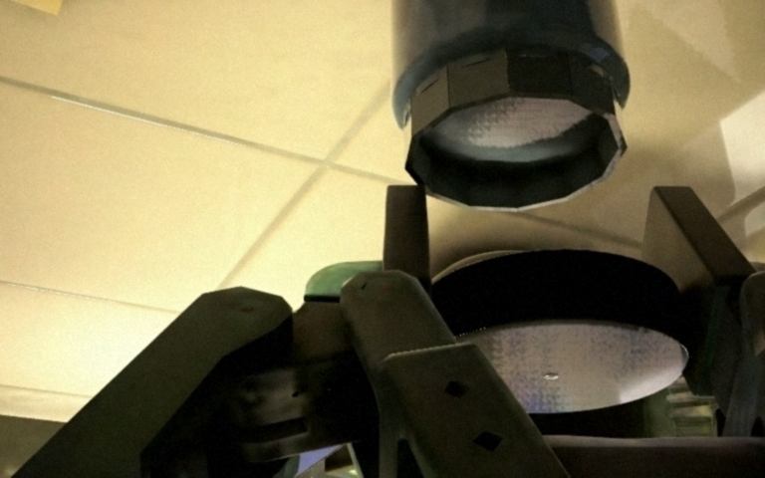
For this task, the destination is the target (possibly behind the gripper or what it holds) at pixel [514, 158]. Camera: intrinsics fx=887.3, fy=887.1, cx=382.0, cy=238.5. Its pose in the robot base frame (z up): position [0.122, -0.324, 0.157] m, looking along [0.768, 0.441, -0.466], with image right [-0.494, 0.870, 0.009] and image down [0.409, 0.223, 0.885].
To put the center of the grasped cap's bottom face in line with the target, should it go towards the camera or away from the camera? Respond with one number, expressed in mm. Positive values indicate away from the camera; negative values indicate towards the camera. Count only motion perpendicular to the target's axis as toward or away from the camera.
-11.4
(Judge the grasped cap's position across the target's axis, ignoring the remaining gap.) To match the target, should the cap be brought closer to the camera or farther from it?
Closer
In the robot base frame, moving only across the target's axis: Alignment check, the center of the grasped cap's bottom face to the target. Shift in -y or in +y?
-y
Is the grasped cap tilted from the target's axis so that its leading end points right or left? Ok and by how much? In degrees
1.3 degrees right
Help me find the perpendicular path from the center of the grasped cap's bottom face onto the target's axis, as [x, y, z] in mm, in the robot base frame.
[-6.8, -9.6, 0.0]
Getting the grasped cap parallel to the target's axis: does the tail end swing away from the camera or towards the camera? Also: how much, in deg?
0.9 degrees away
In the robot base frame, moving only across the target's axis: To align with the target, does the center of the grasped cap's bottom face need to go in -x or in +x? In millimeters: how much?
6.8 mm -x
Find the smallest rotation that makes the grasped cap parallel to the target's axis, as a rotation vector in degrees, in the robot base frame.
[-2, 0, 0]
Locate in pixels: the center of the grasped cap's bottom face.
(545, 307)
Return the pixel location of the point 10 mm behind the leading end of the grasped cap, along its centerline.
(549, 362)
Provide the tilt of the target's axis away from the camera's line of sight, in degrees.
57.5
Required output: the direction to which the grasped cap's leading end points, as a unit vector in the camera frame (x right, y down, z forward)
[0.02, -0.88, 0.47]
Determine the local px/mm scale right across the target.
5.8
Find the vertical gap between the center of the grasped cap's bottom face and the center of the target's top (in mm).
23.7
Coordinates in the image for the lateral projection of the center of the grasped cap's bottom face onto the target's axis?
(525, 281)
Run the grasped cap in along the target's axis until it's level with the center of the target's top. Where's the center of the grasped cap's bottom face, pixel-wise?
(533, 189)
